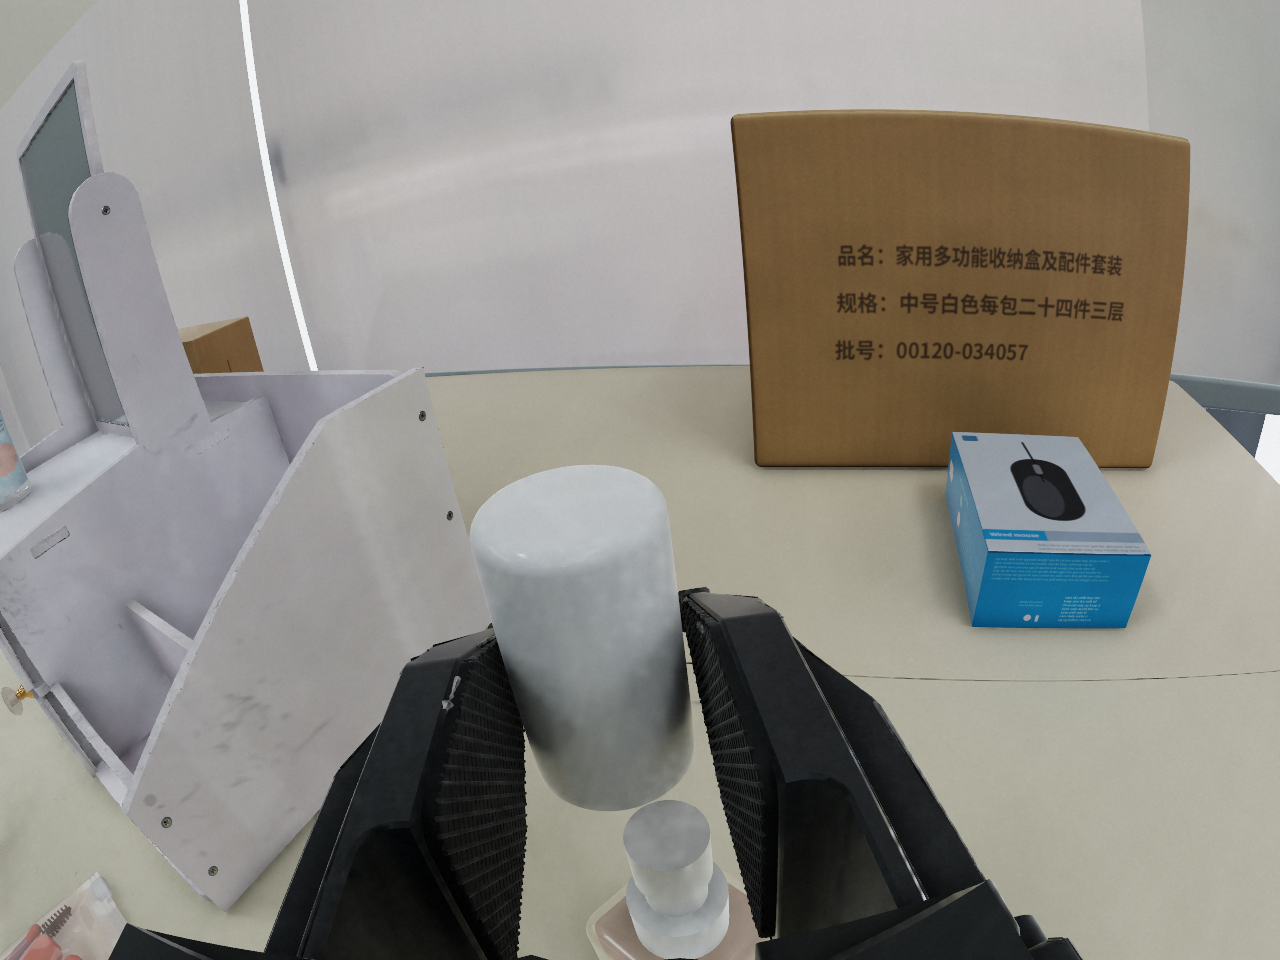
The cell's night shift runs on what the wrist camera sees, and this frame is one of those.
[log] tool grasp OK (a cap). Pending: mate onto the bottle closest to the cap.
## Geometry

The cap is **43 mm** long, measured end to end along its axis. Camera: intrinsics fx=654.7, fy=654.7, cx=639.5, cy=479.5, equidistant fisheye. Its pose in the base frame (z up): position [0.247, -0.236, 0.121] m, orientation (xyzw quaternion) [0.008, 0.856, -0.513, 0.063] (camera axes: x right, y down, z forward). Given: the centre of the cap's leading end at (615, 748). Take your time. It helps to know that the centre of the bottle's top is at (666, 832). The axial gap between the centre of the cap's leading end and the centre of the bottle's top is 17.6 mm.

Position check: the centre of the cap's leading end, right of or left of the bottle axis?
Left
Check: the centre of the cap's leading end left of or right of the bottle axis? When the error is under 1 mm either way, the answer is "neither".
Left
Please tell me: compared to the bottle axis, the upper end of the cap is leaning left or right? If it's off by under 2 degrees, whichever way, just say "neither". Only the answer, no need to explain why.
neither
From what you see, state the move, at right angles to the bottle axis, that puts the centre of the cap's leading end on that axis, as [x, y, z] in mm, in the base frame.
[-6.2, 4.5, 0.0]
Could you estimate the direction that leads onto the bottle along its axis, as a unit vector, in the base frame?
[0.00, 0.00, -1.00]
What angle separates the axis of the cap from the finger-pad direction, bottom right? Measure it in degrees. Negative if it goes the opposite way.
1
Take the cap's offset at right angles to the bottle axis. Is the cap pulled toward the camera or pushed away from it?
pushed
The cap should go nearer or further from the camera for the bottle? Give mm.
Nearer, 5.7 mm.
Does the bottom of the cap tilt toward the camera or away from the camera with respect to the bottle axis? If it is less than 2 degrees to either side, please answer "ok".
ok
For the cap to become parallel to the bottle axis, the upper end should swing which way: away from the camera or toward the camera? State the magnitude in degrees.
1 degree toward
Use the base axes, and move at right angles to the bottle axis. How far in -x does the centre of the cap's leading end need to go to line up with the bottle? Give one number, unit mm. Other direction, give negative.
6.2
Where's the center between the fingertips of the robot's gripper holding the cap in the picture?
(596, 620)
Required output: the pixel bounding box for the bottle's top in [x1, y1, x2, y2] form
[622, 797, 710, 869]
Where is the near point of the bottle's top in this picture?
(674, 868)
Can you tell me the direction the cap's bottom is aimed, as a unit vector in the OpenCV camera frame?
[0.11, 0.89, 0.44]
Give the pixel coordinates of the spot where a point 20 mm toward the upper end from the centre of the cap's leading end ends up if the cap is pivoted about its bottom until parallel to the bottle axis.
(594, 654)
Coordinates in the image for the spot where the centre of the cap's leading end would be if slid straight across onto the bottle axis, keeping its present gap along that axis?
(655, 771)
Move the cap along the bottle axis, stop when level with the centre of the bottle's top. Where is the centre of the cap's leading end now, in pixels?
(630, 810)
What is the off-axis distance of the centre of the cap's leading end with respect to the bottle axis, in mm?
7.6
